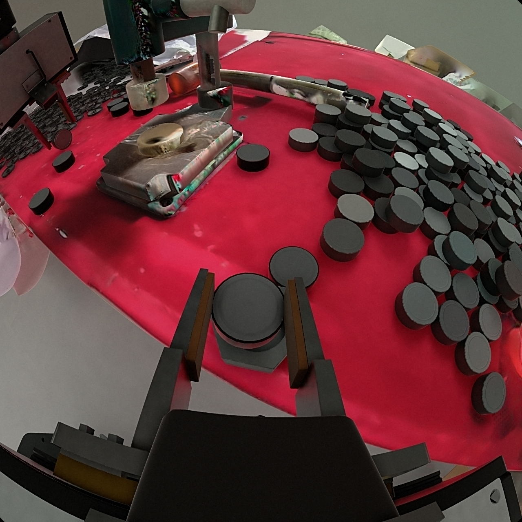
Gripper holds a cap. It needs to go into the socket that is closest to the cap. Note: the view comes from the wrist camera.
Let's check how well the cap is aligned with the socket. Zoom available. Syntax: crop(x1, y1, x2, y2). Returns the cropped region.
crop(170, 240, 320, 390)
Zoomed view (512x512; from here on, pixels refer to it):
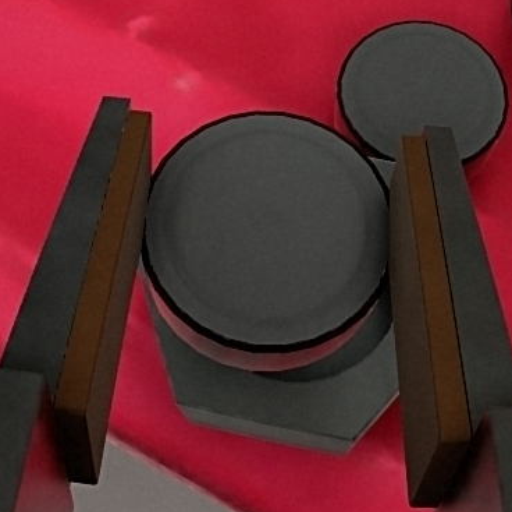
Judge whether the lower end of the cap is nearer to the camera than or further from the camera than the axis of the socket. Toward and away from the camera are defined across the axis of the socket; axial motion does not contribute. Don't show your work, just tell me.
Nearer
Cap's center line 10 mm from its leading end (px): [267, 234]
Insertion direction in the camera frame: [-0.02, 0.52, 0.85]
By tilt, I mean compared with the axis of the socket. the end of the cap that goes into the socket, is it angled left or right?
left
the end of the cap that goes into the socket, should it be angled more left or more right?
right
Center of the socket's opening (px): [296, 278]
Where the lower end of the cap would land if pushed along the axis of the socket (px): [266, 294]
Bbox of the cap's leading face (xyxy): [147, 153, 378, 372]
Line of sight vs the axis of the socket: 18°
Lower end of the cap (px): [263, 258]
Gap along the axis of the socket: 19 mm
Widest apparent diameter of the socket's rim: 211 px
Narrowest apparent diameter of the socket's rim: 199 px
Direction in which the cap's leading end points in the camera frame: [-0.10, 0.52, 0.85]
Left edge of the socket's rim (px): [190, 279]
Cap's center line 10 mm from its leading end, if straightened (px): [262, 234]
